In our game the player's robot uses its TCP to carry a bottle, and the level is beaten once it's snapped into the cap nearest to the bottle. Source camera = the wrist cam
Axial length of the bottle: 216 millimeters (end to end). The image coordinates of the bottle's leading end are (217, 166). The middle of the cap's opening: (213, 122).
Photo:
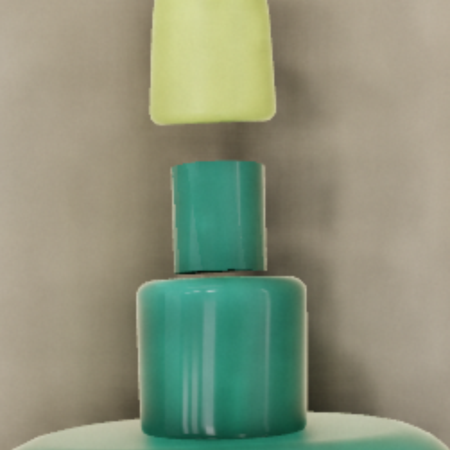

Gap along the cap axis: 4.3 mm

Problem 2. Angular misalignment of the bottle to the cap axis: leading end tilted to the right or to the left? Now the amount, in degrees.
0.3 deg right
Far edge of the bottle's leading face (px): (217, 172)
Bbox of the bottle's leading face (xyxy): [171, 160, 264, 172]
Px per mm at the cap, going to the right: 10.7

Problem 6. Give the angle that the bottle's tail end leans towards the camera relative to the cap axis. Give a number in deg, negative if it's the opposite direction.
10.6

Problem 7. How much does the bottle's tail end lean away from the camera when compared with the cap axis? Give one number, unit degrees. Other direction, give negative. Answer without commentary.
-10.6
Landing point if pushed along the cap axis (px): (216, 121)
